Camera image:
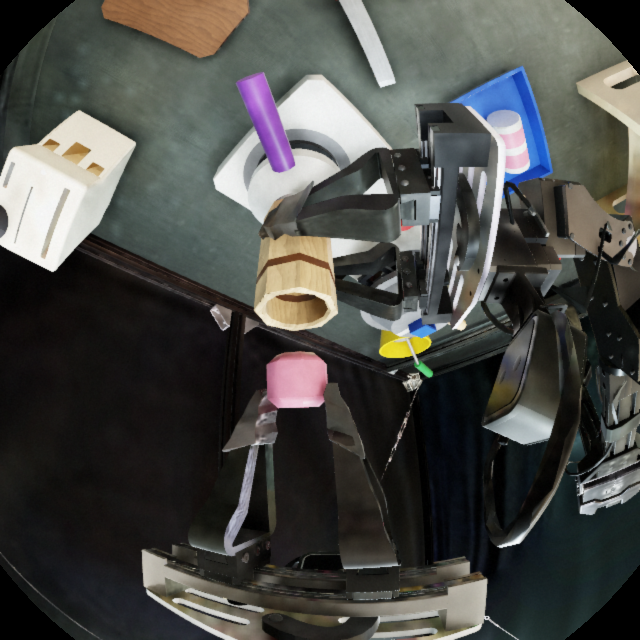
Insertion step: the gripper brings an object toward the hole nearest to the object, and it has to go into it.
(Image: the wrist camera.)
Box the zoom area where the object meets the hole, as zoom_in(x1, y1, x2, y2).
zoom_in(190, 260, 360, 430)
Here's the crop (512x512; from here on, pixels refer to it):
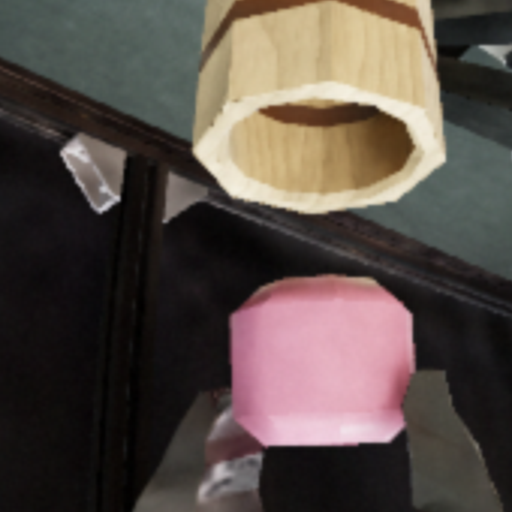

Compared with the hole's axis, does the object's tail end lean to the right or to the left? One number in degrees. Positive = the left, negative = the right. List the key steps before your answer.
Leading end at (321, 287)
20 mm back along its center line: (326, 412)
If it were straight, that would be at (323, 409)
The difference has a component of 2.7 px to the right
At about 6.51 px/mm, that's 2.7 / 6.51 = 0.4 mm
Its tail end leans asin(0.4 / 20) = 1° that way, so its leading end points to the left
So: -1

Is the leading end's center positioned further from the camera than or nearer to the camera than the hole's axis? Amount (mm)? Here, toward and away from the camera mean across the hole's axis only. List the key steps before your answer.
Leading end at (321, 287), hole at (319, 156)
Gap along the axis ≈ 26.1 mm
Pushed straight in, it lands at (320, 148)
Its miss has a component of 8.6 px nearer to the camera
Scale that way ≈ 2.96 px/mm
Offset = 8.6 / 2.96 = 2.9 mm
So: nearer, 2.9 mm

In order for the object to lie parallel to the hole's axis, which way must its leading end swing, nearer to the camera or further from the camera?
further

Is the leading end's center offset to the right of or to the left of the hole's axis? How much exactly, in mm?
0.0 mm
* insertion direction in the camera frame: [-0.05, -0.87, 0.49]
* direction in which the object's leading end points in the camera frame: [-0.05, -0.95, 0.31]
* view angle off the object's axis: 79°
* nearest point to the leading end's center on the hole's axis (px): (321, 294)
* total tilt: 12°
